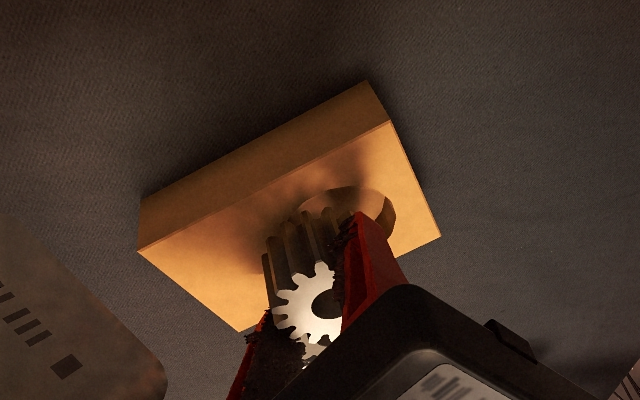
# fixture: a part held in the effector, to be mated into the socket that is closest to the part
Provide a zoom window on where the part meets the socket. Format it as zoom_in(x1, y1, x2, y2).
zoom_in(180, 110, 460, 390)
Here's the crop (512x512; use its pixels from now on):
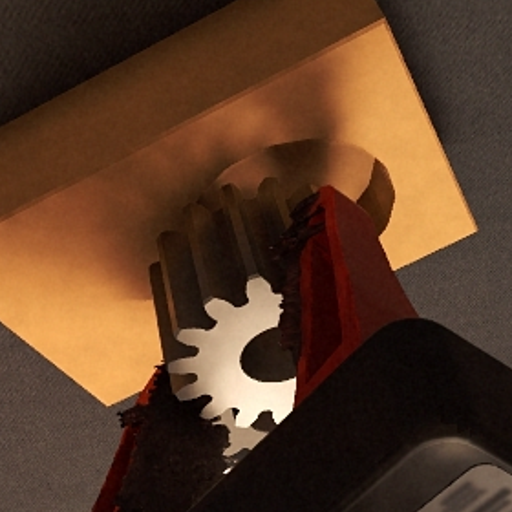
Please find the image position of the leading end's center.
[252, 258]
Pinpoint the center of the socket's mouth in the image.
[293, 220]
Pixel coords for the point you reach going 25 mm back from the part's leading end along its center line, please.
[281, 351]
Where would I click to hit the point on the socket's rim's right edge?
[394, 187]
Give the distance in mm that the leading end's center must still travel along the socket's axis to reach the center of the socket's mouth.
4.4 mm
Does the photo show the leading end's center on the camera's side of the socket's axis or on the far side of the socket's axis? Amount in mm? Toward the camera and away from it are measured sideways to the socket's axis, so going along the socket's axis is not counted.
far side, 2.3 mm
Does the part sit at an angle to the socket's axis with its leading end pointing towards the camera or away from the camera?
away
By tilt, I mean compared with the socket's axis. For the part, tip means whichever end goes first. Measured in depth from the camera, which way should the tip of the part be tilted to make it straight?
Toward the camera
